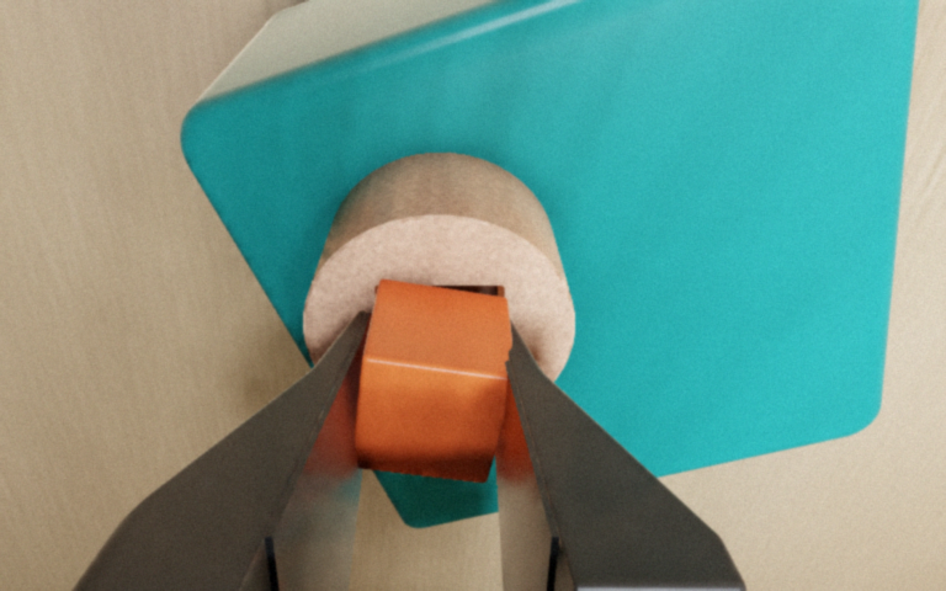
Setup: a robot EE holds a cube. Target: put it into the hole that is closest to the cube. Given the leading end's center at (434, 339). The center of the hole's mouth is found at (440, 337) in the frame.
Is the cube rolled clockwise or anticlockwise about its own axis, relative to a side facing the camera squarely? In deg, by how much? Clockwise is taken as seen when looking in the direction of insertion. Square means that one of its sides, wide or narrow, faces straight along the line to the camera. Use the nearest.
clockwise, 5.9°
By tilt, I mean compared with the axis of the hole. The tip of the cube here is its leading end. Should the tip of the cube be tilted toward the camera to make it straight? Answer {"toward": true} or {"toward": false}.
{"toward": true}
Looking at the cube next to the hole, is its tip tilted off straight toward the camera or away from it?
Its tip is tilted off away from the camera.
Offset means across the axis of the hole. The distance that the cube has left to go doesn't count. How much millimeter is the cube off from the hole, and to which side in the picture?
1.3 mm to the left
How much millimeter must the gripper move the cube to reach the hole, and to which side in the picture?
1.3 mm to the right
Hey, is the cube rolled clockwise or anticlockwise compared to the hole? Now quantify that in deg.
clockwise, 9.4°
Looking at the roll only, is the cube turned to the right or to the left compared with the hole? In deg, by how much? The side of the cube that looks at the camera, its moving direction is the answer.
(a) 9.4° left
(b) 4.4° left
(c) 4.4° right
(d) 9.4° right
d
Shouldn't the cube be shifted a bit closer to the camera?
No
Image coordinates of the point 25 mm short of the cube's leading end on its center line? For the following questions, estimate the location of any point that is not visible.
(430, 411)
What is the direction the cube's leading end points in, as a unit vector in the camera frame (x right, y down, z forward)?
[-0.01, -0.53, 0.85]
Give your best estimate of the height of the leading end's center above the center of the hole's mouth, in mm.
2.5 mm
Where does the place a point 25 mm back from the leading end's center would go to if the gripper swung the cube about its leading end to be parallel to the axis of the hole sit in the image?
(431, 414)
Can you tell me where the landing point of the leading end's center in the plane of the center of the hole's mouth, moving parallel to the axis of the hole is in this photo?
(435, 332)
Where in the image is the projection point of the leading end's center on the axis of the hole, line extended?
(440, 344)
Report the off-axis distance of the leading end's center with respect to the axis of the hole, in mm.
2.0 mm
